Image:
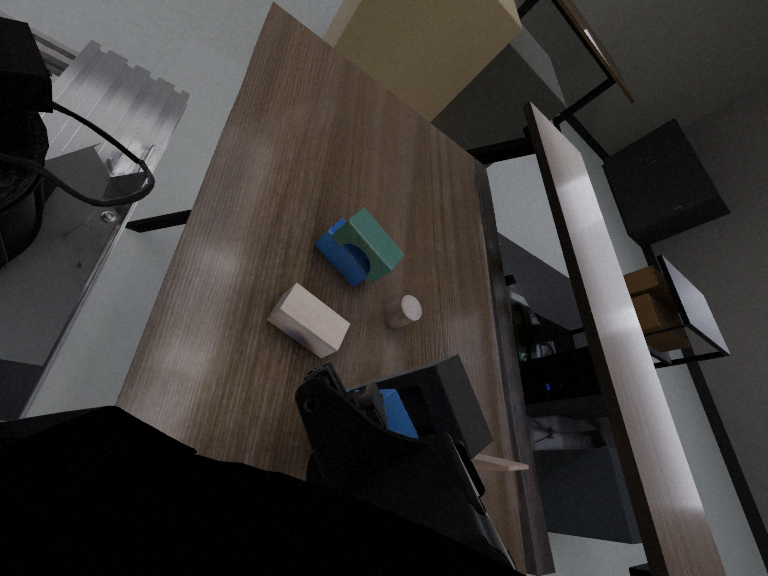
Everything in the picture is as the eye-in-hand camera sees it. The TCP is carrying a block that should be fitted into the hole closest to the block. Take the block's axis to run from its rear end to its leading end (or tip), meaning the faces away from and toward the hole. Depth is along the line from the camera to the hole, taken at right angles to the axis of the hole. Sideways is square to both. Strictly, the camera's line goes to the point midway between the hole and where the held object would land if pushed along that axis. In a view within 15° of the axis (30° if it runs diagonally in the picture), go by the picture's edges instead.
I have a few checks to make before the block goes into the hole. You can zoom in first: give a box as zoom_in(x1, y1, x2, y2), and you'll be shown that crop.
zoom_in(330, 310, 530, 510)
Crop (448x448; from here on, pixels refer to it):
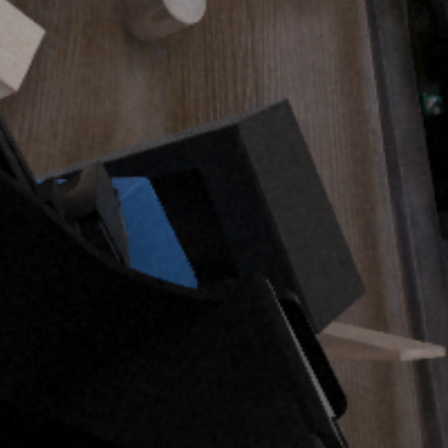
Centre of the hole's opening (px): (141, 244)
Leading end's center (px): (97, 226)
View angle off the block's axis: 62 degrees
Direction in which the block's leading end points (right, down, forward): [0.67, -0.36, 0.65]
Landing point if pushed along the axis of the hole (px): (129, 209)
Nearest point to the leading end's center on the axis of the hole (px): (109, 262)
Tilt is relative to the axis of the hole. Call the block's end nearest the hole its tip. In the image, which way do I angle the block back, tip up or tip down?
Tip down
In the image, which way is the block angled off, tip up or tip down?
Tip up
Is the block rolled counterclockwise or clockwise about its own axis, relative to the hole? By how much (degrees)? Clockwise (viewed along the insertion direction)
Clockwise, 7 degrees
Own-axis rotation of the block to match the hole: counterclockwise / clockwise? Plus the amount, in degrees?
Counterclockwise, 7 degrees
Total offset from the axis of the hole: 10 mm
